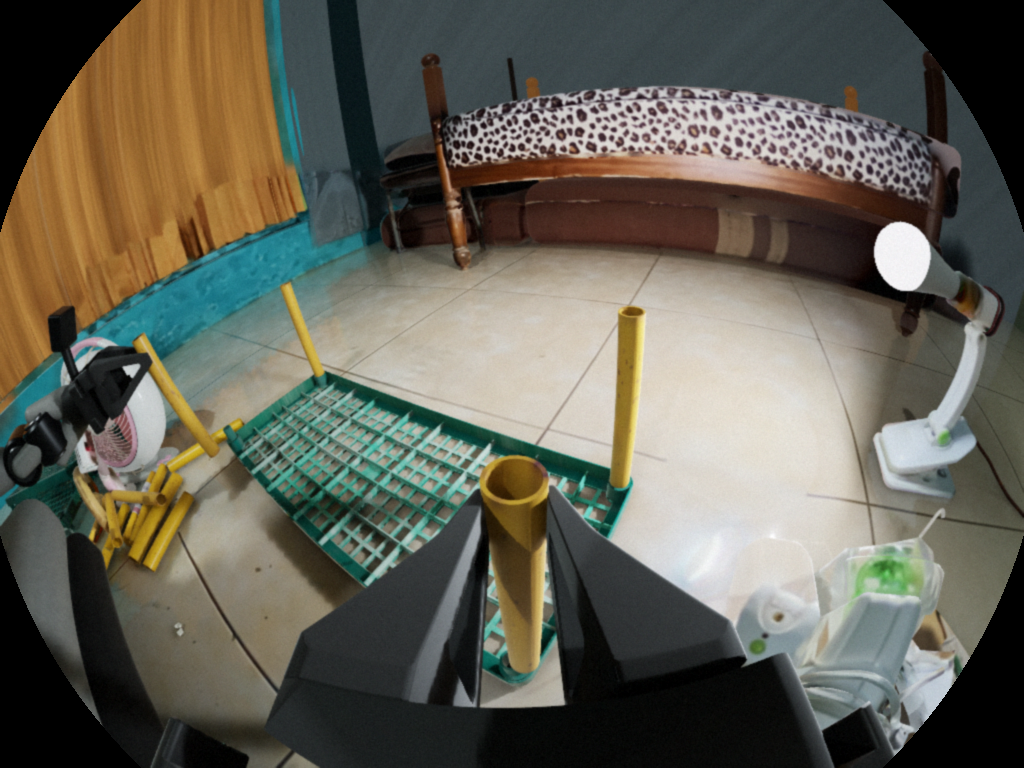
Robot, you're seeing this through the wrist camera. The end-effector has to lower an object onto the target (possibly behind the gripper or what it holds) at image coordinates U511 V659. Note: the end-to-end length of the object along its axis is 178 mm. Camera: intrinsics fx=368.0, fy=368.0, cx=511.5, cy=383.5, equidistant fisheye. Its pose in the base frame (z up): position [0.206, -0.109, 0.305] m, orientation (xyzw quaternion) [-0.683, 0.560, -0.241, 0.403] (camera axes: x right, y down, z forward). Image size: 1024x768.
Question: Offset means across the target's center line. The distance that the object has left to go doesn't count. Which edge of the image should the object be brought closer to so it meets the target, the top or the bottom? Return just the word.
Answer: top
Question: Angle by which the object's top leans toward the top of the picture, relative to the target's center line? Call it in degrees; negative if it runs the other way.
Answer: +3
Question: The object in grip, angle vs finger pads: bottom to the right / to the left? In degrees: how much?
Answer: 0 degrees
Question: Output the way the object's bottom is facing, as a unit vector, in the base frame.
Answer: [-0.08, 0.06, -0.99]
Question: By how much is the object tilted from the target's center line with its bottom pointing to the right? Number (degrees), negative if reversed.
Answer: -5
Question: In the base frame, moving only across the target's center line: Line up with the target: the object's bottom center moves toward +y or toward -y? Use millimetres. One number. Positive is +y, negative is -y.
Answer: +9
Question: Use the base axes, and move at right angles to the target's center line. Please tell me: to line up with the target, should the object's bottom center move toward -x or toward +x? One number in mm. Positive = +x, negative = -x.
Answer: -1
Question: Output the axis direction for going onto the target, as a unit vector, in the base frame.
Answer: [0.00, 0.00, -1.00]
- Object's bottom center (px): (524, 660)
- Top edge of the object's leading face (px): (524, 647)
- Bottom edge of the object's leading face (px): (524, 673)
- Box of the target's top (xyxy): [499, 649, 522, 670]
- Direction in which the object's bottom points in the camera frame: [0.04, 0.86, 0.51]
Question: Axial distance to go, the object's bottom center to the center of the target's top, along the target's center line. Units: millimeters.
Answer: Can't tell exactly from nearly end-on: roughly 0 to 15 mm. A look from the side would settle it.
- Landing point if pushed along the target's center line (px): (525, 661)
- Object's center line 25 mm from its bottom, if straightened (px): (520, 651)
